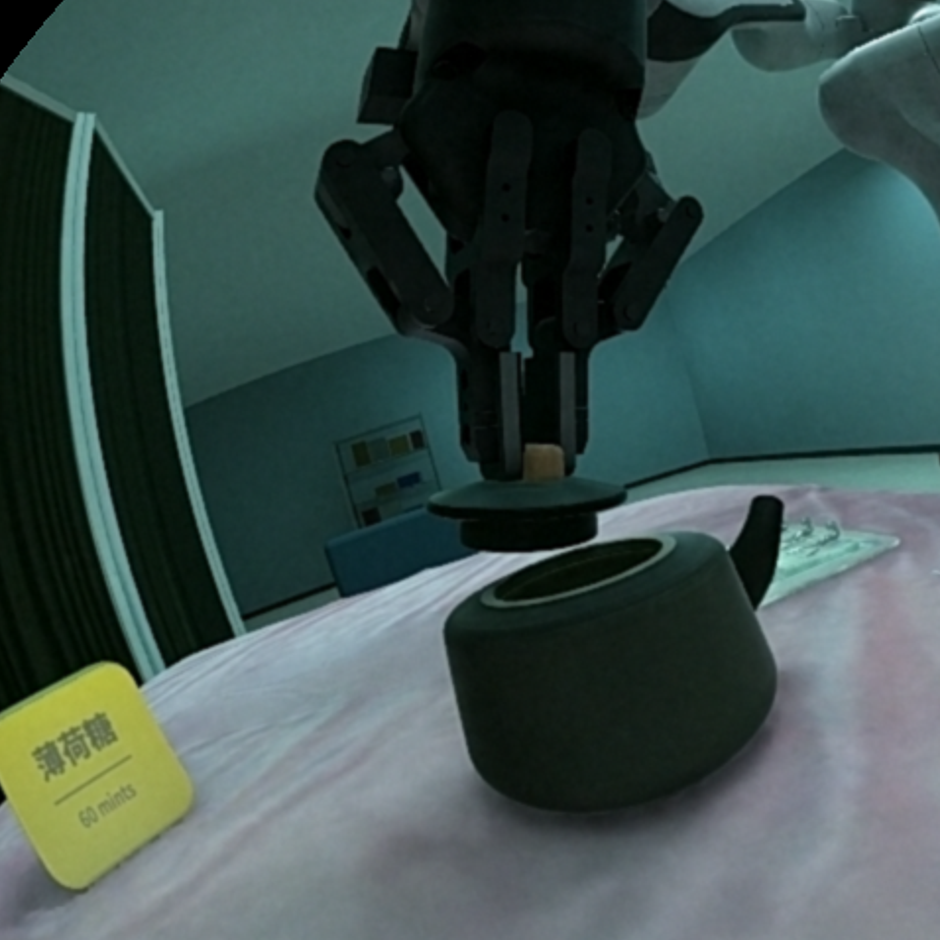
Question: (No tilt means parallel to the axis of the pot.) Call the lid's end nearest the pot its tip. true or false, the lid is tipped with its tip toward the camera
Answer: false

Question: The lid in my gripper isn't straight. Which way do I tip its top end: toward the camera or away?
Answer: Away from the camera.

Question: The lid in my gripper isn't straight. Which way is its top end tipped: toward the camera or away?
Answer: Toward the camera.

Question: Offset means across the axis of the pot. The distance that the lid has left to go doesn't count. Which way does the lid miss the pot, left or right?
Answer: left

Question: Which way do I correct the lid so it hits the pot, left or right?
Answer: right

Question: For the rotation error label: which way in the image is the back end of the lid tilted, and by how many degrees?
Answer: Right, 14°

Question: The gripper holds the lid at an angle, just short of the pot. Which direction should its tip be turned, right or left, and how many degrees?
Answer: Right, 14 degrees

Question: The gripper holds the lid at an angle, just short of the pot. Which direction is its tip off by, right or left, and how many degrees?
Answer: Left, 14 degrees

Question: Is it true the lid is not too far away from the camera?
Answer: No

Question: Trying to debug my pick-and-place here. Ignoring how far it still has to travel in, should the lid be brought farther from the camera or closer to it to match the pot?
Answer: Closer
